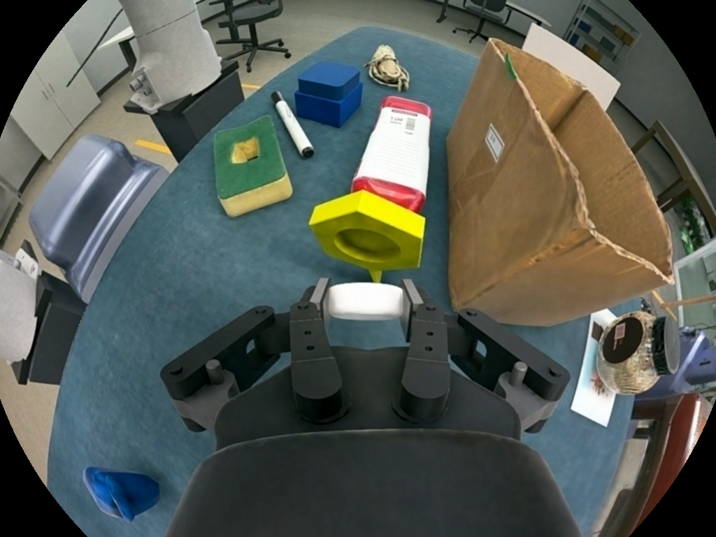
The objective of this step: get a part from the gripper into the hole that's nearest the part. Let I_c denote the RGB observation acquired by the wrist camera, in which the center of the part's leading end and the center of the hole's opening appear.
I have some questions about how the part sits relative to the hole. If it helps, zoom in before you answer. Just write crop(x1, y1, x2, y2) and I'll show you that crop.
crop(320, 210, 460, 350)
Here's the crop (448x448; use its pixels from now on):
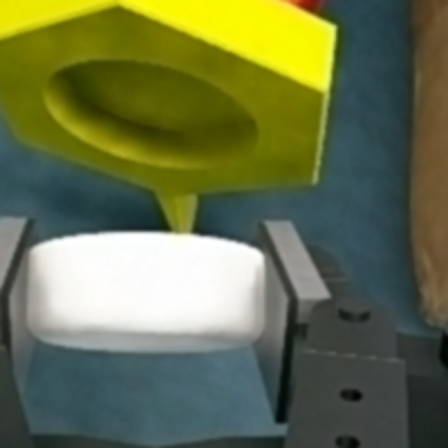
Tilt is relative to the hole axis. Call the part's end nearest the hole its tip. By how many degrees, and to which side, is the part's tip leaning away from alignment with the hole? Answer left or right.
12 degrees, left
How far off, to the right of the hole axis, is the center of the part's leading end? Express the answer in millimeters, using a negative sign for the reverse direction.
5.5
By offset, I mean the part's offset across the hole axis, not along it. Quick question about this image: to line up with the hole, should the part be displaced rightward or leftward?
It should be displaced leftward.
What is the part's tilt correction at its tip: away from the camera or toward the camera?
The tip needs 5° away from the camera.
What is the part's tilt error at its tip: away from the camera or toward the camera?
The tip is off by 5° toward the camera.
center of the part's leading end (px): (146, 258)
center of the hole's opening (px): (149, 119)
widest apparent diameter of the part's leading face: 236 px
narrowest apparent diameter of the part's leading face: 47 px
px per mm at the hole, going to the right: 5.2
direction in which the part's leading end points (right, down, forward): [0.03, -0.96, 0.28]
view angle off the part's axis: 79 degrees
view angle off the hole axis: 64 degrees
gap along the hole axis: 28.1 mm
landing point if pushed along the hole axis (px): (179, 119)
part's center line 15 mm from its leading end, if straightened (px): (127, 340)
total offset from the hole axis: 6.3 mm
